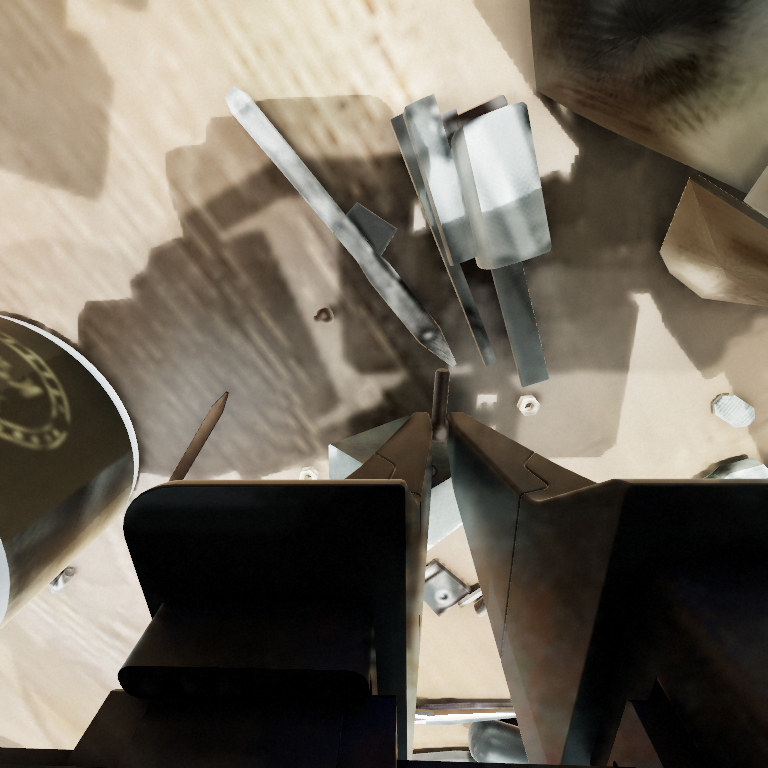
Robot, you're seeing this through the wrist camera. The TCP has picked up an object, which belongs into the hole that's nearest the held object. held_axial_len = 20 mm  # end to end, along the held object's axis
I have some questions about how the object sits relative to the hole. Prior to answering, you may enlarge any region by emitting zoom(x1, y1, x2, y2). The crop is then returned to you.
zoom(320, 340, 500, 520)
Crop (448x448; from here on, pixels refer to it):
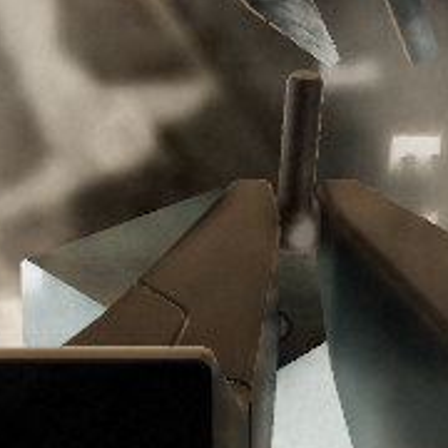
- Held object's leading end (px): [291, 241]
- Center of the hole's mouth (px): [252, 323]
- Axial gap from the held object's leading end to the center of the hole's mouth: 9 mm
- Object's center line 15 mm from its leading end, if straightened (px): [302, 118]

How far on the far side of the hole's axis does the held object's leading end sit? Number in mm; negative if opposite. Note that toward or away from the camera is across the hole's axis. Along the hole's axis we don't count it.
4

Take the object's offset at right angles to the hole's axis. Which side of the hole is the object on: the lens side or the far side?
the far side

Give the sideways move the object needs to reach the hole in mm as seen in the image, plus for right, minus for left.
-4 mm

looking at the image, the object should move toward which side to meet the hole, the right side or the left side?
the left side

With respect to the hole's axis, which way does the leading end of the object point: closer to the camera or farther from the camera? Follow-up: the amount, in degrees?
2 degrees farther

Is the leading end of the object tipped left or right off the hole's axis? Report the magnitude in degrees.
0 degrees
